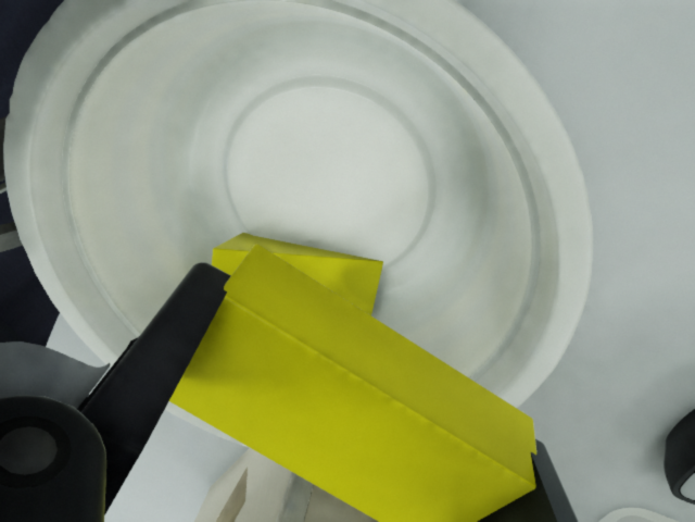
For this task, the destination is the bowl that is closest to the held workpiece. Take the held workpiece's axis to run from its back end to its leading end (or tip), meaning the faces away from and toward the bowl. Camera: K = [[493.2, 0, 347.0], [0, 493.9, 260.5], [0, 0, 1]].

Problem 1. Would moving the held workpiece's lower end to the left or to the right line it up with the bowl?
left
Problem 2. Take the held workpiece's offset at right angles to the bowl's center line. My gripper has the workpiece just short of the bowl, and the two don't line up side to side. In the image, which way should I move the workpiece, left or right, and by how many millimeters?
Left, 25.1 mm
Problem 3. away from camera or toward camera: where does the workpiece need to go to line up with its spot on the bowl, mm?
away from camera, 14.5 mm
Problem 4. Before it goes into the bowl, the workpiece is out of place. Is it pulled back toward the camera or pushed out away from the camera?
Pulled back
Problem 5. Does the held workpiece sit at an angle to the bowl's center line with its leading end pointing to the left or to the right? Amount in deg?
1.4° right
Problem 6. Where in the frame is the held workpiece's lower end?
(357, 377)
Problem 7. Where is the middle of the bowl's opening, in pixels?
(276, 280)
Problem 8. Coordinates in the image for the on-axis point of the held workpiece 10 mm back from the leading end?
(345, 418)
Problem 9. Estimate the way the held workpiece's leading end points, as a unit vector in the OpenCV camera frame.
[0.22, -0.53, 0.82]
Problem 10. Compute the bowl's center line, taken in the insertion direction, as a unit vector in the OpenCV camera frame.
[0.19, -0.53, 0.82]
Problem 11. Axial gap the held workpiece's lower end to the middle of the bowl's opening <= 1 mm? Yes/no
no
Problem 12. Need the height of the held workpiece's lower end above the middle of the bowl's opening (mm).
35.3
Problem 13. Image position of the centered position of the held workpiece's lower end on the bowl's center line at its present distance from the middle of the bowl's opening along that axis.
(222, 376)
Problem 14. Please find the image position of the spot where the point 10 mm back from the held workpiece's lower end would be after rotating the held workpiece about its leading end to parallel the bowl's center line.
(347, 418)
